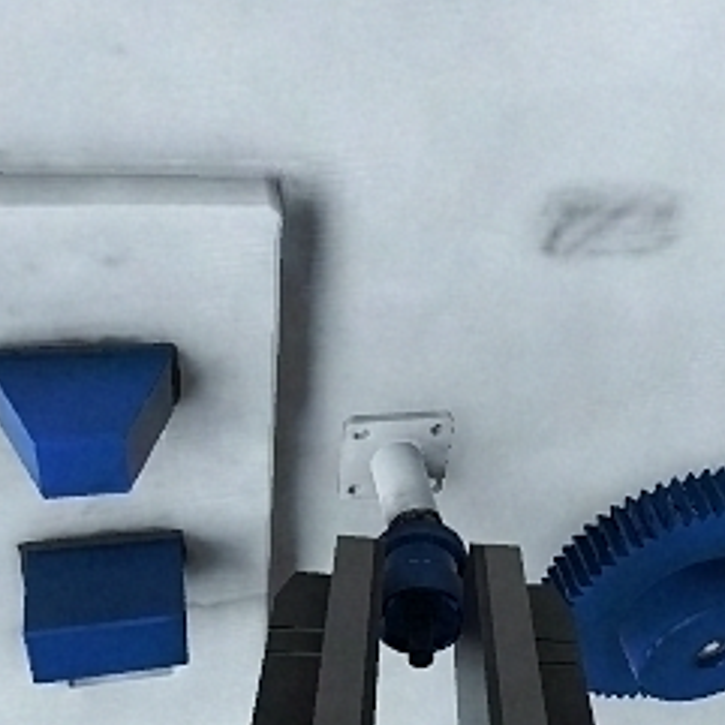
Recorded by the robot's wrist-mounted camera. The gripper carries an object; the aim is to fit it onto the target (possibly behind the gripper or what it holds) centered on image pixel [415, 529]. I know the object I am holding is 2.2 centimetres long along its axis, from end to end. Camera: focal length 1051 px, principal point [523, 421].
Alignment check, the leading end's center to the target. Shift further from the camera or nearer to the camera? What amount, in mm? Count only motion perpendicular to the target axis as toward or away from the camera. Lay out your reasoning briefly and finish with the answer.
Leading end at [418, 554], target at [415, 529]
Gap along the axis ≈ 2.1 mm
Pushed straight on, it lands at [415, 543]
Its miss has a component of 13.9 px further from the camera
Scale that way ≈ 4.1 px/mm
Offset = 13.9 / 4.1 = 3.4 mm
Answer: Nearer, 3.4 mm

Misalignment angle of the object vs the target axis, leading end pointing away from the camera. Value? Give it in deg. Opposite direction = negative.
12

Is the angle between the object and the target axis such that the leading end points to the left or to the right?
Right

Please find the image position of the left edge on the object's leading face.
[372, 562]

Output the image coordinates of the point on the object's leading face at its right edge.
[465, 545]

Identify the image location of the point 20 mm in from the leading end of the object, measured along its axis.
[420, 650]

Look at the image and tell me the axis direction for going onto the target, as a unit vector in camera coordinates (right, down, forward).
[-0.28, -0.68, 0.68]

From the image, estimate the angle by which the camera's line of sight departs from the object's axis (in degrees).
41 deg

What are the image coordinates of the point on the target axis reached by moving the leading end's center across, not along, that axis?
[418, 539]

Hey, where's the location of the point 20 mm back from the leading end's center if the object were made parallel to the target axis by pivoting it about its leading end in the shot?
[449, 663]
